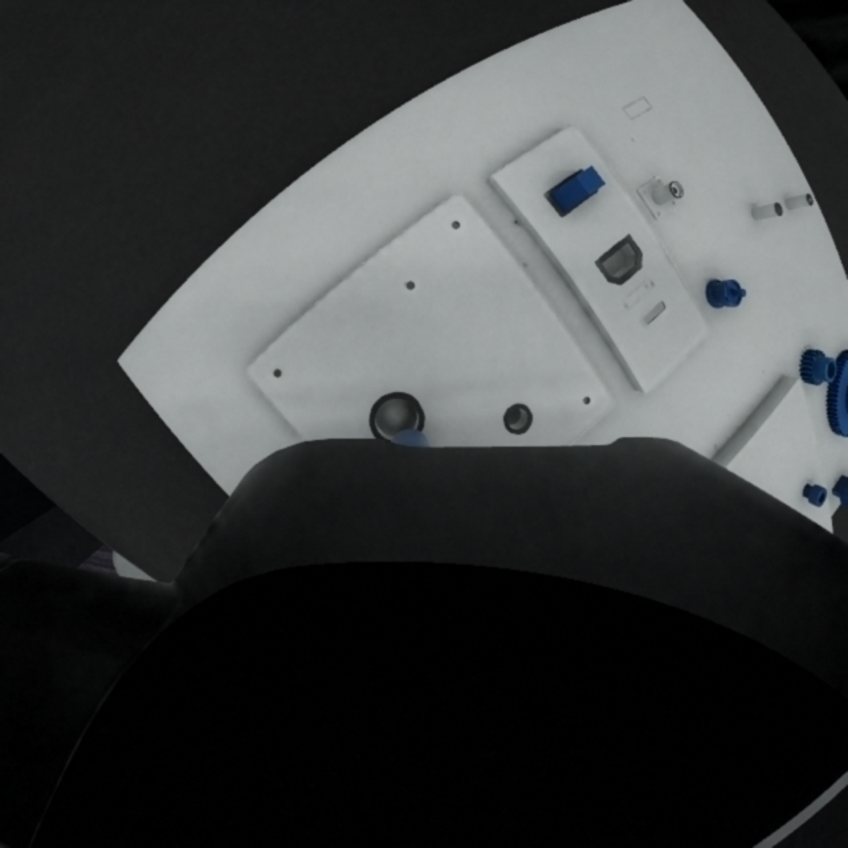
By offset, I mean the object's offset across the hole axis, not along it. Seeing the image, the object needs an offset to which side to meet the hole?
The left
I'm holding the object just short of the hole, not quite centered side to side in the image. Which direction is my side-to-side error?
Rightward.
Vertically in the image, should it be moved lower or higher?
Higher
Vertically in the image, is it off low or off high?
Low
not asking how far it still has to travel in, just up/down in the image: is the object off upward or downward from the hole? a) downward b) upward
a
